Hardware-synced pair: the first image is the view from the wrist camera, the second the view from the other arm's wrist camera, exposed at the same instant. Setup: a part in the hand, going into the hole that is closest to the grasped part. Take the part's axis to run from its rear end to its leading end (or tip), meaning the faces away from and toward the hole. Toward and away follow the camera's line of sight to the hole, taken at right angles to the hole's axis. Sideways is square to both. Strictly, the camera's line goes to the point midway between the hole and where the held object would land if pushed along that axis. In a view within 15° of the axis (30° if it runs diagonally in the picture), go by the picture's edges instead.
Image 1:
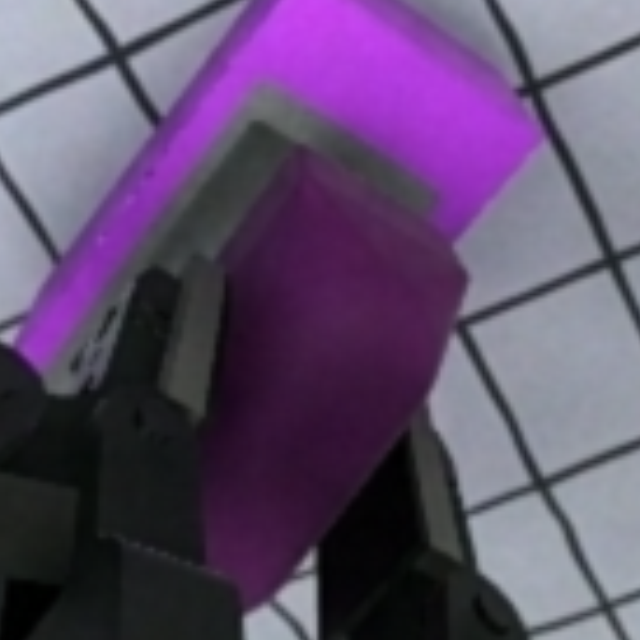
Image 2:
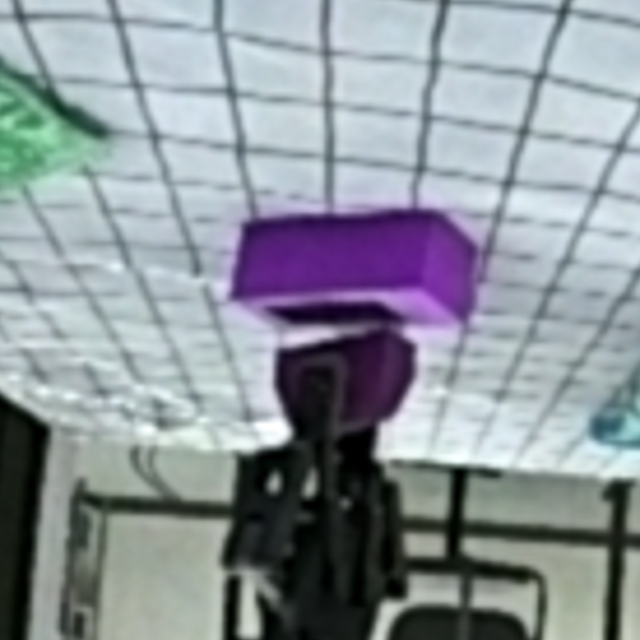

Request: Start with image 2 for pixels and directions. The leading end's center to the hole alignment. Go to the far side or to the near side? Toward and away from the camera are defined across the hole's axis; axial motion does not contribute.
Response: Near side

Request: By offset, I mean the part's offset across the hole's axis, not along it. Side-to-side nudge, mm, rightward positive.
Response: -8 mm

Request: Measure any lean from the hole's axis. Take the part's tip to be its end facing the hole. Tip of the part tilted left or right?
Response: Left

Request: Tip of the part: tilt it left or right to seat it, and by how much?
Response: Right by 6.3°

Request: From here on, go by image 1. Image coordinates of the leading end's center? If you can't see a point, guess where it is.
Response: [270, 329]

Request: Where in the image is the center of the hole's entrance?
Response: [229, 293]

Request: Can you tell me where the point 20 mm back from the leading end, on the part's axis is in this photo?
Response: [277, 393]

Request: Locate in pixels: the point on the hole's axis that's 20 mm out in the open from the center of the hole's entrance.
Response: [221, 357]

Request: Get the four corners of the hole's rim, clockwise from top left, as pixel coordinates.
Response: [256, 114], [405, 213], [205, 453], [63, 368]

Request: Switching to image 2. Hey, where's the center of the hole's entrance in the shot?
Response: [333, 313]

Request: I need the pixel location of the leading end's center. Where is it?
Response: [345, 346]

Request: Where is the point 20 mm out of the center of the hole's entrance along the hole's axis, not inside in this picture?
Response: [327, 355]

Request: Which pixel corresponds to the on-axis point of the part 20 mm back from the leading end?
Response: [344, 388]

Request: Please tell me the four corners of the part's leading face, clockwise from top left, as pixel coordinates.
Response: [273, 348], [388, 325], [418, 344], [306, 365]

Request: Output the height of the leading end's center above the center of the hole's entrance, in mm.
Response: 14

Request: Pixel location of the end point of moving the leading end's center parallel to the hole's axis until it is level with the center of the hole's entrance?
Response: [349, 316]

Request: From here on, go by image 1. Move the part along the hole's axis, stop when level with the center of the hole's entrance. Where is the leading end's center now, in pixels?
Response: [273, 286]
